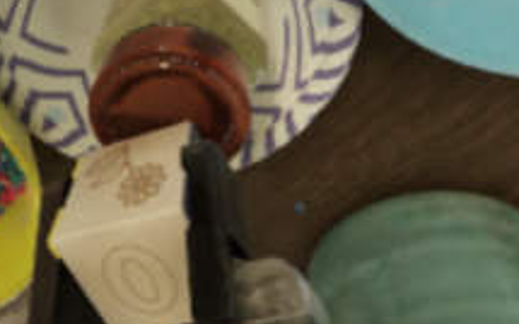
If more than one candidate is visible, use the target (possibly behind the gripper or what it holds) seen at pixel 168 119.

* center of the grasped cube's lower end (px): (159, 183)
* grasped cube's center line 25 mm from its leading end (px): (146, 261)
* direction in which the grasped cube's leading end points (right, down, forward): [0.11, -0.49, 0.87]
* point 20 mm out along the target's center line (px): (161, 170)
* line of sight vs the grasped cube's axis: 40°
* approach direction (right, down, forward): [0.10, -0.55, 0.83]
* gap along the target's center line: 17.7 mm
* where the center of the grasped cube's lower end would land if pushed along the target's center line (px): (165, 138)
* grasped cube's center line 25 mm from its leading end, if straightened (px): (147, 267)
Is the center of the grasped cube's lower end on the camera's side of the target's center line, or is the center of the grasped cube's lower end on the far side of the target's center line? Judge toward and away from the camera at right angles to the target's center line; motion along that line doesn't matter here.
far side
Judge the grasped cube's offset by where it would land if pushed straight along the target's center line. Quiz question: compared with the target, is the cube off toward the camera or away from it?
Away from it
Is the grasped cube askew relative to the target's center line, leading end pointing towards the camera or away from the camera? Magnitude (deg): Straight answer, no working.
away, 4°
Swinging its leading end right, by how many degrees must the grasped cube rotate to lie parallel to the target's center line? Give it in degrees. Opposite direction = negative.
-1
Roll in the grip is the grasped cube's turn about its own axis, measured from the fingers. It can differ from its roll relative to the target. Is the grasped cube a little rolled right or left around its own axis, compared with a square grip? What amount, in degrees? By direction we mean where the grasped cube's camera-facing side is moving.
0°
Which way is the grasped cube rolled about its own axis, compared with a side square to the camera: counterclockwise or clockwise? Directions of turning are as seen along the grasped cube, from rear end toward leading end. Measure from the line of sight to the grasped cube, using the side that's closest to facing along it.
counterclockwise
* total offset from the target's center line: 6.5 mm
